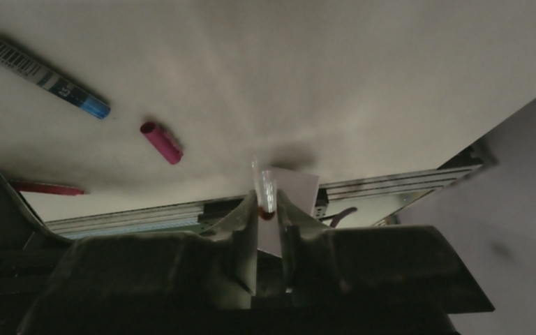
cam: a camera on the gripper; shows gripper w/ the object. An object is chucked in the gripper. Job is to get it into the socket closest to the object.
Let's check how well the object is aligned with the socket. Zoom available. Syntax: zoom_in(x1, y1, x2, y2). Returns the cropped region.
zoom_in(230, 150, 330, 250)
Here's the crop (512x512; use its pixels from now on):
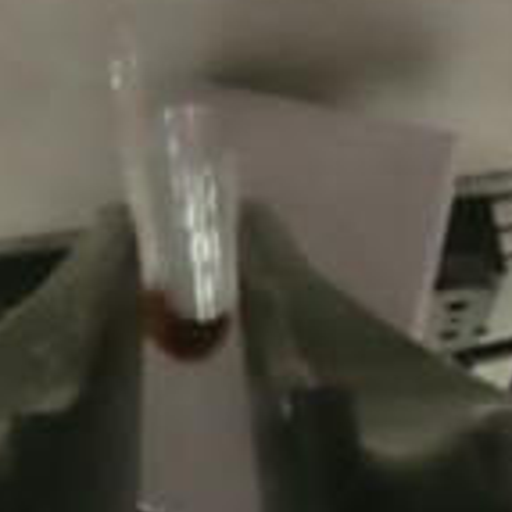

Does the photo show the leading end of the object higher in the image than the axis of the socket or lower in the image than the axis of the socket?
Lower

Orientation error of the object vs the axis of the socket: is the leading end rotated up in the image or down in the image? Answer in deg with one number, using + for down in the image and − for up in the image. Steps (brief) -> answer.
Leading end at [191, 283]
50 mm back along its center line: [169, 55]
If it were straight, that would be at [90, 161]
The difference has a component of 108.6 px up in the image
At about 7.91 px/mm, that's 108.6 / 7.91 = 13.7 mm
Its back end leans asin(13.7 / 50) = 16° that way, so its leading end points down in the image
Answer: 16

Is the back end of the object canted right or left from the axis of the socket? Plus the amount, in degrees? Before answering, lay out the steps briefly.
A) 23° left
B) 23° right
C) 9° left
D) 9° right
Leading end at [191, 283]
50 mm back along its center line: [169, 55]
If it were straight, that would be at [90, 161]
The difference has a component of 69.4 px right
At about 8.52 px/mm, that's 69.4 / 8.52 = 8.1 mm
Its back end leans asin(8.1 / 50) = 9° that way, so its leading end points left
Answer: D

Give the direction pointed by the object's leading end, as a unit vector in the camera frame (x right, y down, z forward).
[0.05, 0.68, 0.73]

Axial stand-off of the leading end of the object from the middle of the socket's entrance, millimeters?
31.7 mm

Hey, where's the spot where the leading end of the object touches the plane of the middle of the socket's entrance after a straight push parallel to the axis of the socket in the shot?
[229, 329]
